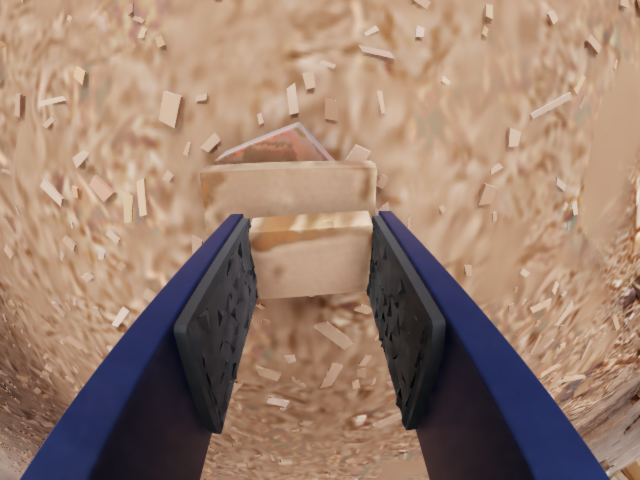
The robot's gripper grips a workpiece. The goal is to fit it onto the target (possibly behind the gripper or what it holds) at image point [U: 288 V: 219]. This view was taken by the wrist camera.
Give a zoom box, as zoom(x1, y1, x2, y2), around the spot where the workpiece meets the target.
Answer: zoom(140, 50, 470, 380)
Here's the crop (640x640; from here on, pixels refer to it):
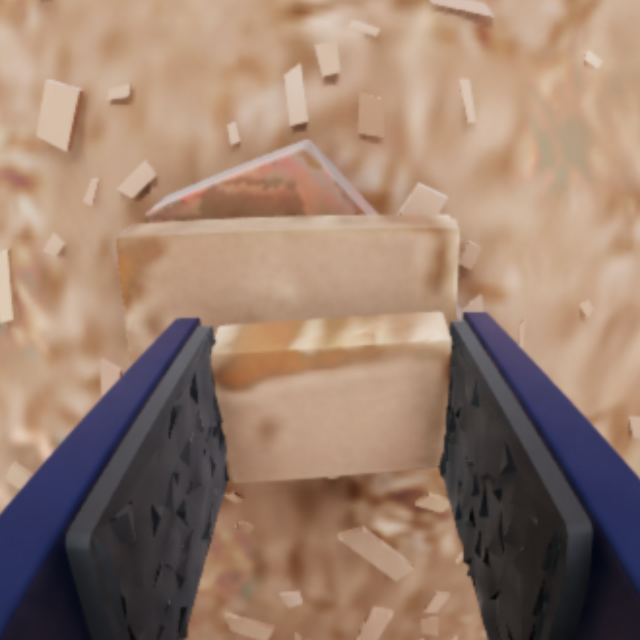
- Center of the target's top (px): (288, 328)
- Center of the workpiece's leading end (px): (333, 386)
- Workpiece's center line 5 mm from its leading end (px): (333, 405)
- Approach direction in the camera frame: [-0.02, -0.46, 0.89]
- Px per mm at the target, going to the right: 6.2
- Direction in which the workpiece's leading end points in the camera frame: [-0.02, -0.53, 0.85]
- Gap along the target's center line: 8 mm
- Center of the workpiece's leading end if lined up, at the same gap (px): (284, 351)
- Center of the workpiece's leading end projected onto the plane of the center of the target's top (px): (333, 362)
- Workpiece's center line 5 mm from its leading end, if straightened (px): (333, 403)
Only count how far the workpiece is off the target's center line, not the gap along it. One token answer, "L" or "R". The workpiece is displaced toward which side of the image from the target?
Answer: R
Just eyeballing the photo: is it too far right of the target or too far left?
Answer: It's too far right.
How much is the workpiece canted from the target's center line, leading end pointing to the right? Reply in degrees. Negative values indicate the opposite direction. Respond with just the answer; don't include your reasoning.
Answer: -0.6
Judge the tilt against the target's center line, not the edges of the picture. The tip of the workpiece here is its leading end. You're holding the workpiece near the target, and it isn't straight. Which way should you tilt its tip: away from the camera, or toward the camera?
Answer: away
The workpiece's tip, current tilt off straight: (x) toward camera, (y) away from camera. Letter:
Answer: x
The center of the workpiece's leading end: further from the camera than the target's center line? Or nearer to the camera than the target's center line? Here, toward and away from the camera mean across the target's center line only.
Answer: Further
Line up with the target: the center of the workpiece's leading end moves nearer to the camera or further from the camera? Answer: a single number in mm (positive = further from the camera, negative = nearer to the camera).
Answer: -5
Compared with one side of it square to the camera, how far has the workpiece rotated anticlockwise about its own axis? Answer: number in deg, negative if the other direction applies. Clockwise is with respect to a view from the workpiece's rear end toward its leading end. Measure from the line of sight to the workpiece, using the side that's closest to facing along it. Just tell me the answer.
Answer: 4.2
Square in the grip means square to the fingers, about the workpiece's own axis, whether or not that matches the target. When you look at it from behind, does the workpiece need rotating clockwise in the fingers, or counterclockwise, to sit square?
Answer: clockwise
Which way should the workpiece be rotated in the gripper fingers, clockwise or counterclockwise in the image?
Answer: Clockwise
